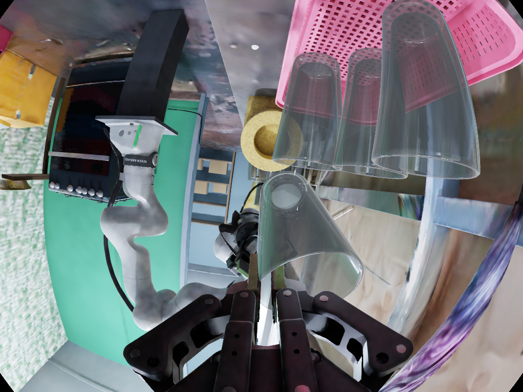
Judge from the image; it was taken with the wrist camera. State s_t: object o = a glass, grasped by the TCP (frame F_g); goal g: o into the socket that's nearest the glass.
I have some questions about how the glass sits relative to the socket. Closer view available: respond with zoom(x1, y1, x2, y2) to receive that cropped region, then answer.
zoom(130, 70, 390, 330)
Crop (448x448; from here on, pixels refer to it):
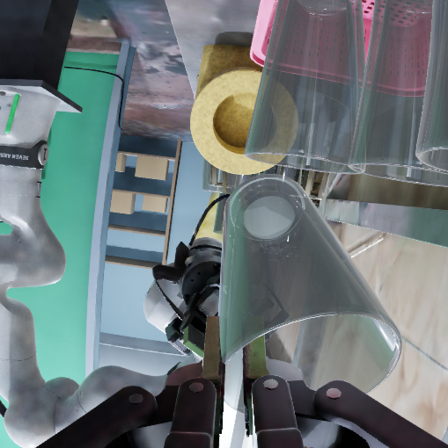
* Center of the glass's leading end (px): (266, 211)
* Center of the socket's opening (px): (244, 123)
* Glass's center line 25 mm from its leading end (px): (273, 234)
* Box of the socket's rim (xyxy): [212, 92, 276, 154]
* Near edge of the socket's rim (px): (235, 93)
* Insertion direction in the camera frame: [-0.02, -0.44, 0.90]
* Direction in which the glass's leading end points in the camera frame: [-0.06, -0.53, 0.84]
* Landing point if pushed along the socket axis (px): (250, 154)
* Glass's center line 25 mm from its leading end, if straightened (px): (272, 230)
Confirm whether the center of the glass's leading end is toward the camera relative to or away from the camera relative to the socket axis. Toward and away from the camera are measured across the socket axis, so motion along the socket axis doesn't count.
Away
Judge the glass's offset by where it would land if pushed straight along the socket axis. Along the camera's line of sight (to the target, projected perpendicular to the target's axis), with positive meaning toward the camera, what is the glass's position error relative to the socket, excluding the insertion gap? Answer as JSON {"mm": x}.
{"mm": -29.8}
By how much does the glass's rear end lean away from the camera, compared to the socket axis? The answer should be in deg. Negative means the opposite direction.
6
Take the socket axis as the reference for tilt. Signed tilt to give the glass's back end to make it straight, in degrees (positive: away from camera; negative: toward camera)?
-6°
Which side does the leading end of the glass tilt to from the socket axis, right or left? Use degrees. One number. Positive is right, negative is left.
0
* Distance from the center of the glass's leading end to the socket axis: 30.0 mm
